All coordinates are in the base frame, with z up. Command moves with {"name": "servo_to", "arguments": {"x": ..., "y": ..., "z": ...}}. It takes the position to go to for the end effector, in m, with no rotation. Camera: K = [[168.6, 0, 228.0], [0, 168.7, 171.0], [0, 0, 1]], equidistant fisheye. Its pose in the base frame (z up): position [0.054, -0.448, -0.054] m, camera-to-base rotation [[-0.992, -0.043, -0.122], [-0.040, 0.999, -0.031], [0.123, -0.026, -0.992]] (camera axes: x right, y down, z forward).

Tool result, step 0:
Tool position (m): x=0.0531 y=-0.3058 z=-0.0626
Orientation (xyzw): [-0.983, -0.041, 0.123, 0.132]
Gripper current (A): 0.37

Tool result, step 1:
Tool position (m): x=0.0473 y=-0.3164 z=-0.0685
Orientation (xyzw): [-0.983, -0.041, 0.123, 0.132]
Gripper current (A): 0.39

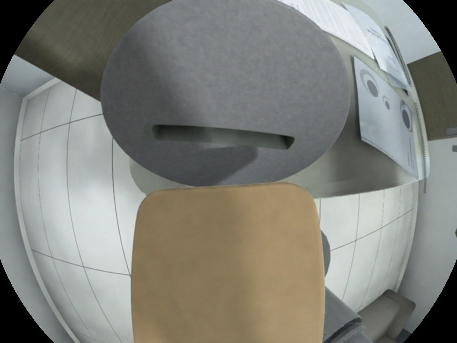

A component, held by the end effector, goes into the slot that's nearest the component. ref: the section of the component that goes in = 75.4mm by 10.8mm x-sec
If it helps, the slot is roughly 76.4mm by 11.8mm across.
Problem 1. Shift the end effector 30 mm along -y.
{"name": "servo_to", "arguments": {"x": 0.0473, "y": -0.3464, "z": -0.0685}}
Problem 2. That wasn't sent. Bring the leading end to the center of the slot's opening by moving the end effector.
{"name": "servo_to", "arguments": {"x": 0.0452, "y": -0.3419, "z": -0.0825}}
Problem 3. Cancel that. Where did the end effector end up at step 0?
x=0.0531 y=-0.3058 z=-0.0626
